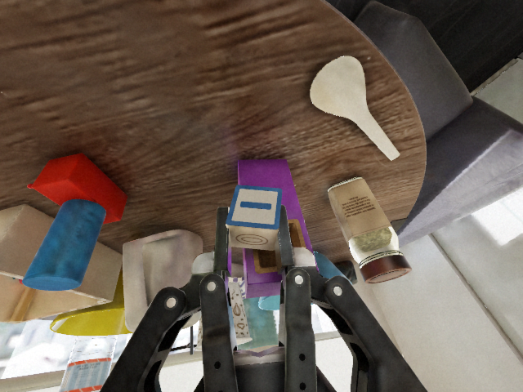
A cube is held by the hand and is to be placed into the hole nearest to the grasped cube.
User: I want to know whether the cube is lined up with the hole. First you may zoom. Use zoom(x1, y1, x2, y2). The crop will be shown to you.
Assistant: zoom(170, 180, 330, 340)
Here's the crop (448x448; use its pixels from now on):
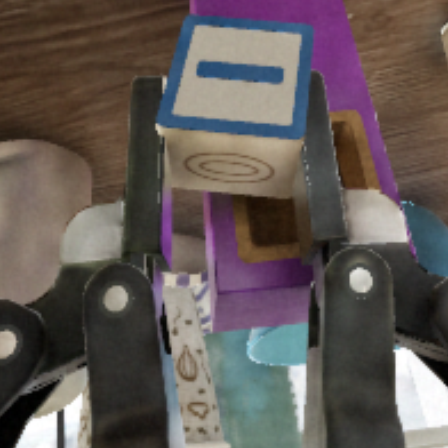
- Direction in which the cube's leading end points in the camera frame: [-0.02, 0.63, 0.77]
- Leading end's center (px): (238, 140)
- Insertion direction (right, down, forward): [-0.09, 0.63, 0.77]
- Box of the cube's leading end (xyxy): [167, 84, 302, 205]
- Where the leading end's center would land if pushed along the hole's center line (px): (237, 147)
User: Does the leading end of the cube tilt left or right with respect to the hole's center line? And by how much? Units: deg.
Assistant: Right, 4°
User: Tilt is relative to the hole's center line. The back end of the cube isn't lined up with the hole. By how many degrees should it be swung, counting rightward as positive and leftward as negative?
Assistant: +4°
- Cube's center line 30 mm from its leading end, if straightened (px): (247, 68)
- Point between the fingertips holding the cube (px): (226, 88)
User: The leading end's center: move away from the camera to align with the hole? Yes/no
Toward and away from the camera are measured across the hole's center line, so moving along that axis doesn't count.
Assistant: No
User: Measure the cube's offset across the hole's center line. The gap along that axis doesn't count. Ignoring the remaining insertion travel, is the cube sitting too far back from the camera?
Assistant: Yes.
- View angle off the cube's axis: 30°
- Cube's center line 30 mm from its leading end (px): (237, 68)
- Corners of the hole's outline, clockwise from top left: (237, 127), (350, 121), (380, 236), (251, 247)
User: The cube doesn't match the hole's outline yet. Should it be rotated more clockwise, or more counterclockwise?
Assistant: It should be rotated more counterclockwise.
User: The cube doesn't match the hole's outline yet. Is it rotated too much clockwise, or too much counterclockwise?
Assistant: It's rotated too much clockwise.
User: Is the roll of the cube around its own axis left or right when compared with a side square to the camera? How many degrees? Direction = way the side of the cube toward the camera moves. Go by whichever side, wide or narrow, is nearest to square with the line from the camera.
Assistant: Left, 9°
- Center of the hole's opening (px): (305, 179)
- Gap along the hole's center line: 3.5 mm
